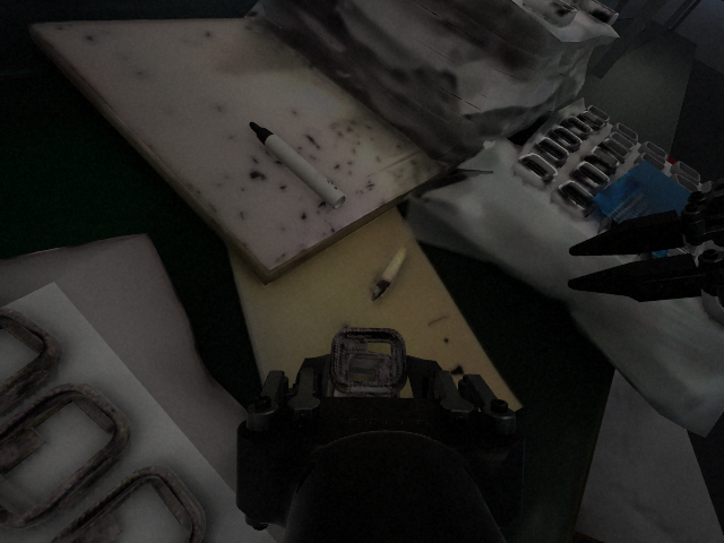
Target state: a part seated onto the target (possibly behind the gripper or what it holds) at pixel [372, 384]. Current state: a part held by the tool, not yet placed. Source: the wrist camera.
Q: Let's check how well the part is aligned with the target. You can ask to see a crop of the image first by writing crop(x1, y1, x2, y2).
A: crop(260, 300, 430, 470)
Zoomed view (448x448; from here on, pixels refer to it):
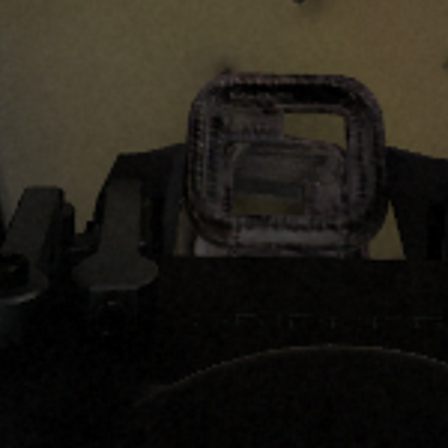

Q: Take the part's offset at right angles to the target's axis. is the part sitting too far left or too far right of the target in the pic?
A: too far left

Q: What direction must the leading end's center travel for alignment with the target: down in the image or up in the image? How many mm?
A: 10 mm down

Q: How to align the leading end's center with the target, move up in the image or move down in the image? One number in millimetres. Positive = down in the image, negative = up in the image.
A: 10

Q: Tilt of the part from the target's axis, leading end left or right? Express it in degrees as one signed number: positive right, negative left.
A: 16

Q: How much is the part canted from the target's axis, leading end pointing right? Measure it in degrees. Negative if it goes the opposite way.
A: 16

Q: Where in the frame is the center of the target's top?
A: [295, 222]

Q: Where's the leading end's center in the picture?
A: [285, 167]

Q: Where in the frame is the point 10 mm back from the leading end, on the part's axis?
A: [287, 149]

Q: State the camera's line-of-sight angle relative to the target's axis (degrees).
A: 27

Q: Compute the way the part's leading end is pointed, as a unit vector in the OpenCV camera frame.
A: [-0.03, 0.64, 0.77]

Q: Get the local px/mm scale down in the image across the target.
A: 3.9

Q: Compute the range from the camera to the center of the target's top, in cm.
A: 24.1 cm

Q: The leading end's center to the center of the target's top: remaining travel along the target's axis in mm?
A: 11 mm

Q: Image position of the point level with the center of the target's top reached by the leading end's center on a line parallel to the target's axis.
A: [271, 182]
